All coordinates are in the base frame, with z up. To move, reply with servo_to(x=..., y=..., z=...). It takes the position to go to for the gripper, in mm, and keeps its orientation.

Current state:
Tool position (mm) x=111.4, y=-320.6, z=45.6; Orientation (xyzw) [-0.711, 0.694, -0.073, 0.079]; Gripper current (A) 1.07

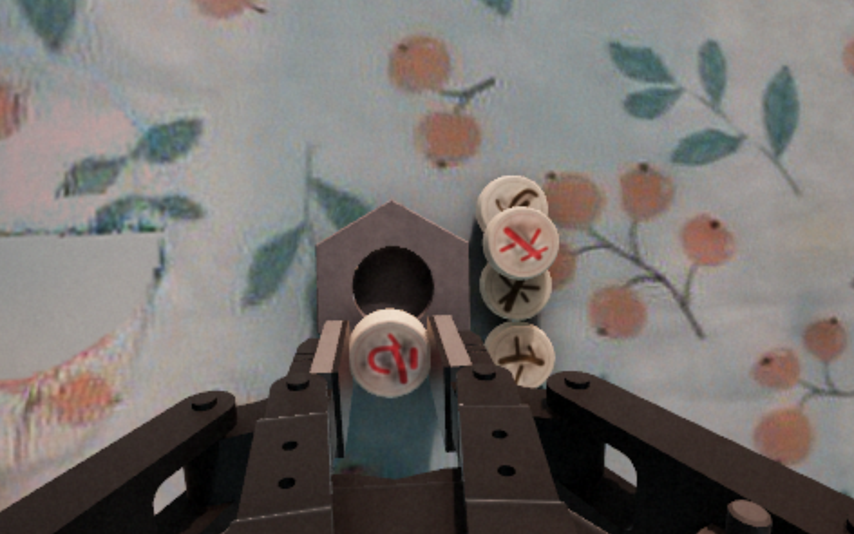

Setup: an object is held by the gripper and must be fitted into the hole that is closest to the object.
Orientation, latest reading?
[-0.711, 0.694, -0.073, 0.079]
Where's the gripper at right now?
x=111.4, y=-320.6, z=45.6
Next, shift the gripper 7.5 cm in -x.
servo_to(x=36.4, y=-320.6, z=45.6)
